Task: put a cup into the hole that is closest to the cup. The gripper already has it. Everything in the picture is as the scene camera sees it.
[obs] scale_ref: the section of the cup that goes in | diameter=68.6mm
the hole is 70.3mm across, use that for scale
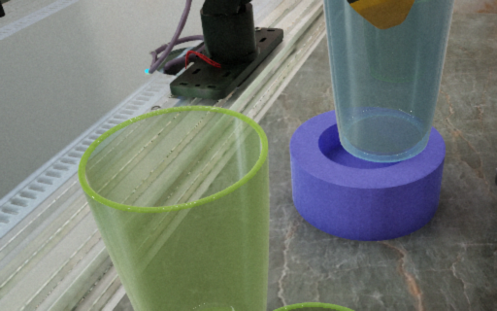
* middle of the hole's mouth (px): [365, 142]
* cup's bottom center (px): [383, 137]
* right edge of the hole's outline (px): [414, 143]
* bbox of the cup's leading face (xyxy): [339, 114, 428, 163]
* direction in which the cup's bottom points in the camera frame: [0.12, 0.80, 0.58]
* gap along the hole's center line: 3.7 mm
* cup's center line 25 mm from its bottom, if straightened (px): [384, 107]
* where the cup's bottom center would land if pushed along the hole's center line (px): [382, 141]
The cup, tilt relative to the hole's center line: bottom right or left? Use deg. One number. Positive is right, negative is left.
1
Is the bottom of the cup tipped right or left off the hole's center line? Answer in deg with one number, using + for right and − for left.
1
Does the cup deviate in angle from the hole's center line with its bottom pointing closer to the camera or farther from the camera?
farther
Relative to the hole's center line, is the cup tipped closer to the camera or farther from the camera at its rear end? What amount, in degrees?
3° closer
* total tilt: 3°
